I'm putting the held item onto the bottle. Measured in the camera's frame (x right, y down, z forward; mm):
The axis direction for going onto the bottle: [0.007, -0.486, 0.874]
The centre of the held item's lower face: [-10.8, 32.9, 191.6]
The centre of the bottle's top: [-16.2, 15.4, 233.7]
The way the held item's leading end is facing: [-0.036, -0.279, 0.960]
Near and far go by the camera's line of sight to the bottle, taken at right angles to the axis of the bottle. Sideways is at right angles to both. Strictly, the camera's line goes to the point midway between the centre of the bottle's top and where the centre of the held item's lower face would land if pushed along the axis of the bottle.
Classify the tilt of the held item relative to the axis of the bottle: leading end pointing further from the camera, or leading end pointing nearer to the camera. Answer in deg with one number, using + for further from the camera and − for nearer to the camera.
13
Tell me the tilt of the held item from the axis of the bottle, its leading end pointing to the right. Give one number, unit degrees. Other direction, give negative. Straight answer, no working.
-1
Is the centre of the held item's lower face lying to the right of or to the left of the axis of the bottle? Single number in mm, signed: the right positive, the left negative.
5
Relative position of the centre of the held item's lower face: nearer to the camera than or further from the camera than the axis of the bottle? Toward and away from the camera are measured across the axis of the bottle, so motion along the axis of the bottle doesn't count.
Nearer
